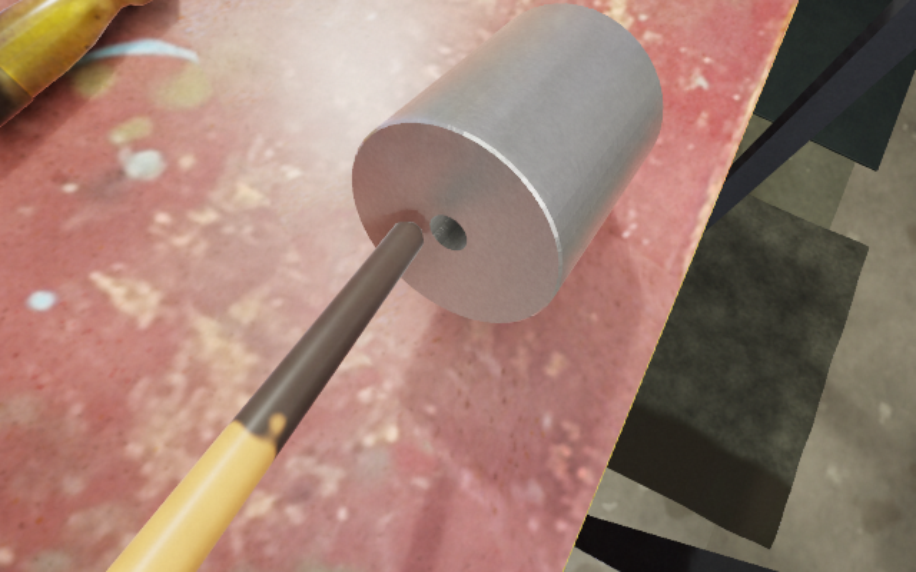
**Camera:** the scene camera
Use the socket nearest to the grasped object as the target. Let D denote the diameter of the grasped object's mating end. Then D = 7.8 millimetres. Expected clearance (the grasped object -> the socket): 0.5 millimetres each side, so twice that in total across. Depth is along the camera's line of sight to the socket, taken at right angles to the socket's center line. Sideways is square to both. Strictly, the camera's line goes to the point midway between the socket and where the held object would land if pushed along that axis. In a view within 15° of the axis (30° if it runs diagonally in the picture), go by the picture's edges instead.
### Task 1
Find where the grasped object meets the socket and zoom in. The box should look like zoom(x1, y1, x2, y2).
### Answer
zoom(280, 120, 500, 340)
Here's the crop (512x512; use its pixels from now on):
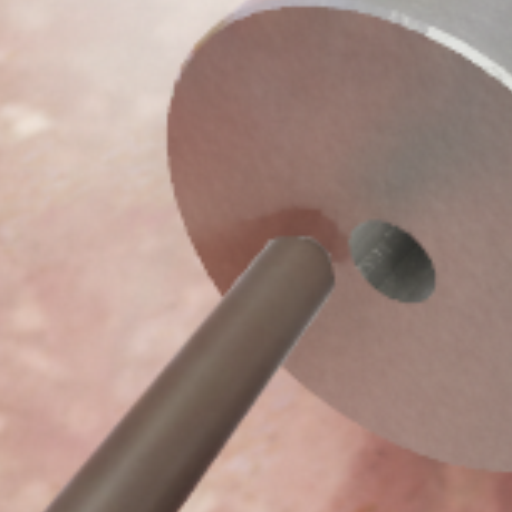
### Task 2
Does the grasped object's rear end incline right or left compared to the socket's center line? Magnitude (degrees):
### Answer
Right, 5 degrees
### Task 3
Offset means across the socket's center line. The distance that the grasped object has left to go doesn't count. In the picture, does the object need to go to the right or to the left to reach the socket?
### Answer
It needs to go to the right.
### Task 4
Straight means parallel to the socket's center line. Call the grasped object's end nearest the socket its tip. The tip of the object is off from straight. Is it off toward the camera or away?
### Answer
away
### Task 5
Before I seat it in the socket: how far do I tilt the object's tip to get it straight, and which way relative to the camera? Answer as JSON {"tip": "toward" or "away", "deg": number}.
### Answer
{"tip": "toward", "deg": 5}
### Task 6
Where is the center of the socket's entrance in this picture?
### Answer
(392, 262)
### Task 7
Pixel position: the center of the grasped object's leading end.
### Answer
(309, 255)
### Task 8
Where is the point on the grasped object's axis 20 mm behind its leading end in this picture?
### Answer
(189, 411)
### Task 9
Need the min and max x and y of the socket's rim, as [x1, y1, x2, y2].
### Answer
[349, 220, 436, 303]
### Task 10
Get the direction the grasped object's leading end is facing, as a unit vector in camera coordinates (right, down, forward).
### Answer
[0.41, -0.65, 0.64]
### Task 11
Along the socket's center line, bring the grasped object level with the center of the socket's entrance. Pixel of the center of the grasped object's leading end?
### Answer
(338, 226)
